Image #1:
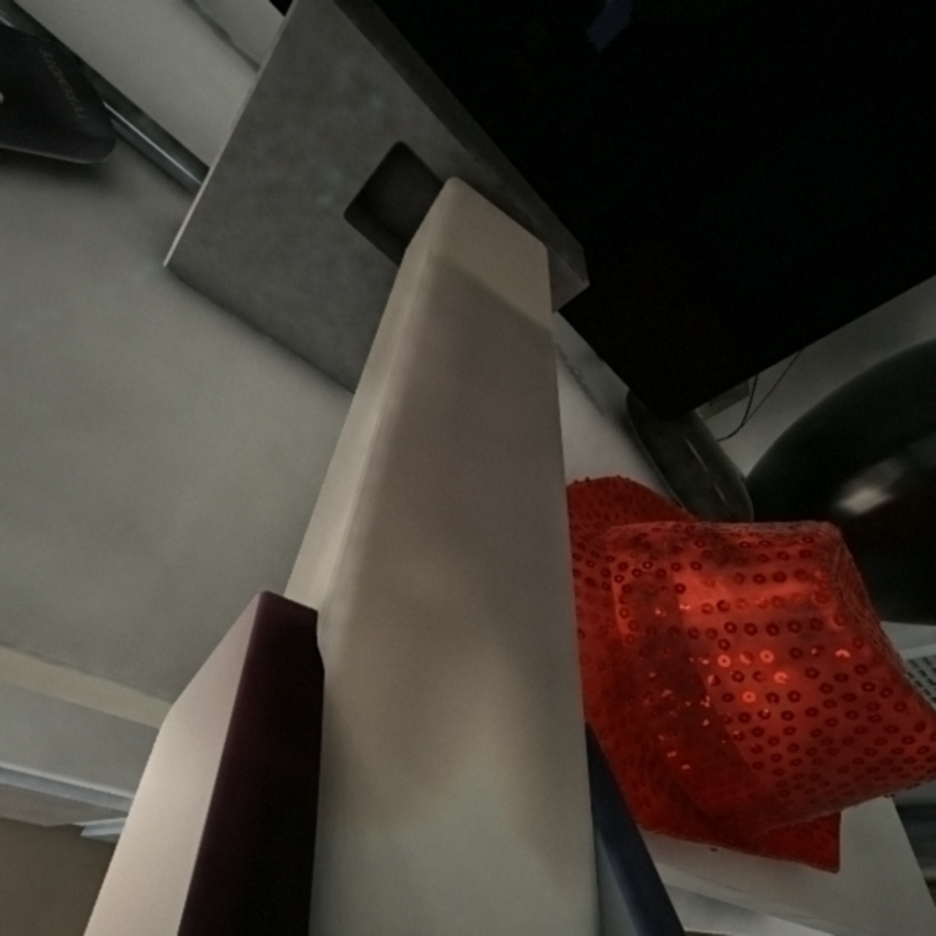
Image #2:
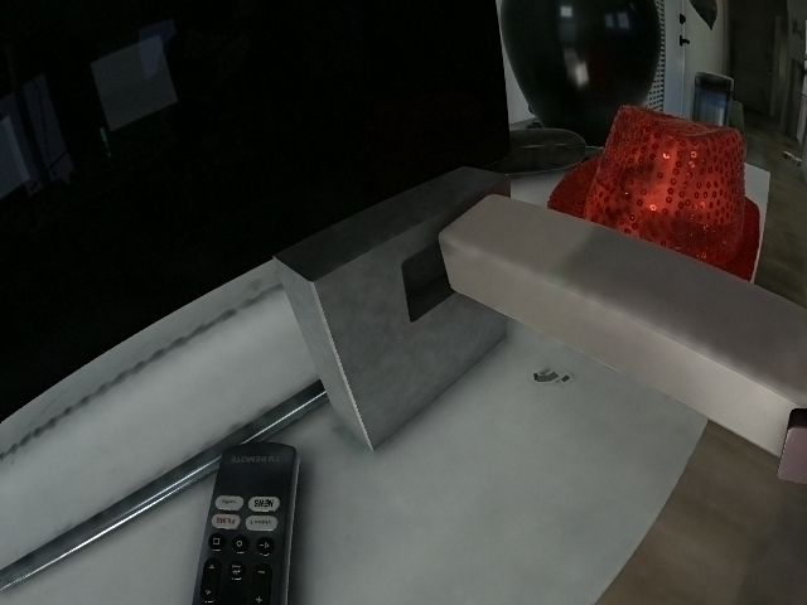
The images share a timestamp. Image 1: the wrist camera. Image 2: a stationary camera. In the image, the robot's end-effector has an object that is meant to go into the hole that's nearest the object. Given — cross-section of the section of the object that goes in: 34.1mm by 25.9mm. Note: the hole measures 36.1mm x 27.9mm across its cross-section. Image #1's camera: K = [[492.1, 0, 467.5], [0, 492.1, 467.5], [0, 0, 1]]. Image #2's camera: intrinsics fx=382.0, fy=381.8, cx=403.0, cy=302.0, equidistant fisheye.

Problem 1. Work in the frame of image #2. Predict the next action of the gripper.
Roll the object 10 degrees clockwise, as seen from its rear end. Shift the object 16.5 mm toward the bottom of the picture and 6.3 mm to the near side. Then guide it straight in.

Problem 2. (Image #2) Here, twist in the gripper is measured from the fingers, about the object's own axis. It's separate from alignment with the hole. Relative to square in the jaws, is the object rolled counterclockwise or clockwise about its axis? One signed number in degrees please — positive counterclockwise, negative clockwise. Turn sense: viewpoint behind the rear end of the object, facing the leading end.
+5

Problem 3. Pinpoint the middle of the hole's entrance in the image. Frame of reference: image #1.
(418, 227)

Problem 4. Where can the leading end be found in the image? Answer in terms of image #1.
(476, 247)

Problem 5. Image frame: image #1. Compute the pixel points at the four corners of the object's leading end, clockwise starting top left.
(454, 172), (547, 244), (494, 309), (408, 250)

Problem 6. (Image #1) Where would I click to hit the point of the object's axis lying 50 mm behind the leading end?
(460, 343)

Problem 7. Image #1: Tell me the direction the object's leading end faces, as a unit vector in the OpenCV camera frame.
[0.08, -0.73, 0.67]

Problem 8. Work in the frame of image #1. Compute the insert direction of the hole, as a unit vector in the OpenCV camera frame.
[0.07, -0.75, 0.66]

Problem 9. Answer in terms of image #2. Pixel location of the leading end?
(469, 238)

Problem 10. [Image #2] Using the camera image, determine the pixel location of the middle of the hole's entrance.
(440, 272)

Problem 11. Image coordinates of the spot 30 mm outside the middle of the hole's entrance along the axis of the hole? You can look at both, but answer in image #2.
(503, 302)

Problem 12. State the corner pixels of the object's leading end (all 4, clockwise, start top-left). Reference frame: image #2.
(434, 233), (489, 191), (497, 243), (448, 286)

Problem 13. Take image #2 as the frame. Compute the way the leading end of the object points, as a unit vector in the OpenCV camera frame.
[-0.65, -0.38, 0.66]

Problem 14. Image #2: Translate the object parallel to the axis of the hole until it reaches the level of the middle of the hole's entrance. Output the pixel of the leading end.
(464, 237)

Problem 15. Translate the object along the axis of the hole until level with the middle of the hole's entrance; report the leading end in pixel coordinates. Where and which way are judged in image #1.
(477, 243)
